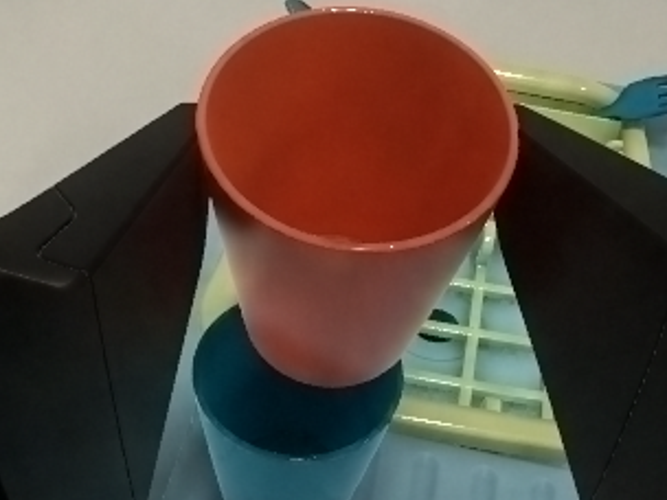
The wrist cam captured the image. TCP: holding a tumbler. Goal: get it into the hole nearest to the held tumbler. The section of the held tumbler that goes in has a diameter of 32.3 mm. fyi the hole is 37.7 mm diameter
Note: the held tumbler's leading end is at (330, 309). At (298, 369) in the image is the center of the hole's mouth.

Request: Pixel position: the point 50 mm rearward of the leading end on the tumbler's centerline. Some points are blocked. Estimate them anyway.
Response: (357, 127)
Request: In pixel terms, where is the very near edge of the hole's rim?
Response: (286, 454)
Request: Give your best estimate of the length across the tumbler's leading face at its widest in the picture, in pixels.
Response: 173 px
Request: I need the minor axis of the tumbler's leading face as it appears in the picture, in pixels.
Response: 150 px
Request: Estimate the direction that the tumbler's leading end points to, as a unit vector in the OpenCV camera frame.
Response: [-0.03, 0.72, 0.69]
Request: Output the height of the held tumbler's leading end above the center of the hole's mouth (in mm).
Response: 17.6 mm
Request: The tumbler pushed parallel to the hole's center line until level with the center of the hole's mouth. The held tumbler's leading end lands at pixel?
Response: (322, 365)
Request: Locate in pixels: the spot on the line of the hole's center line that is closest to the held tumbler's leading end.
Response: (303, 314)
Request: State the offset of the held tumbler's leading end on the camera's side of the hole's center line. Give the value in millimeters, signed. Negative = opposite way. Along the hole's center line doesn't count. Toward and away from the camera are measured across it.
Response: -1.6
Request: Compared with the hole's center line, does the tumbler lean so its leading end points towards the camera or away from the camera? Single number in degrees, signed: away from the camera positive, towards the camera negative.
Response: 11
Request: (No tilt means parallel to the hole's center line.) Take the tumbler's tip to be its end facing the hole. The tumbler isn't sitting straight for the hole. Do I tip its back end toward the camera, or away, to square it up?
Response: Away
